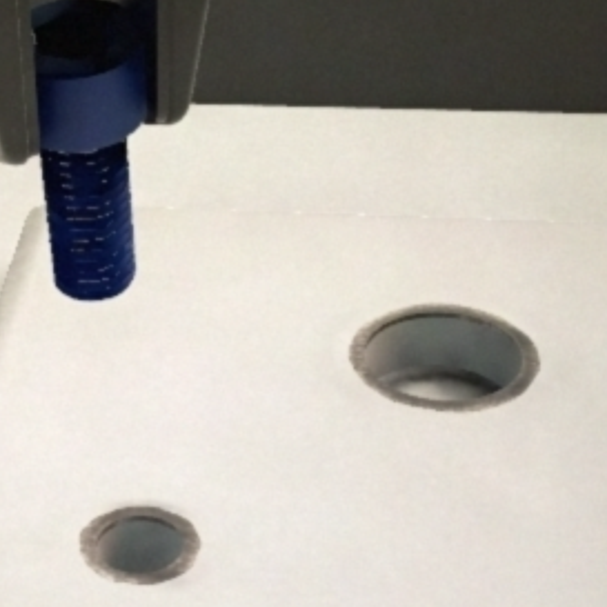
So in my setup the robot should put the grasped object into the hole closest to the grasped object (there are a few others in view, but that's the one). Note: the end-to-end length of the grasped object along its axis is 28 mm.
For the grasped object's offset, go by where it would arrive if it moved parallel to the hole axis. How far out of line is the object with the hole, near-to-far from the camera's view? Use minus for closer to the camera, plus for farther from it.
+3 mm
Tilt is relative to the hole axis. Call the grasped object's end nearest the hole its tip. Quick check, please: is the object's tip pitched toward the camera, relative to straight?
No
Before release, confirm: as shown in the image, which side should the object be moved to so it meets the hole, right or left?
Right
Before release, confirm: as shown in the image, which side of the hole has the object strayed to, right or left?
Left
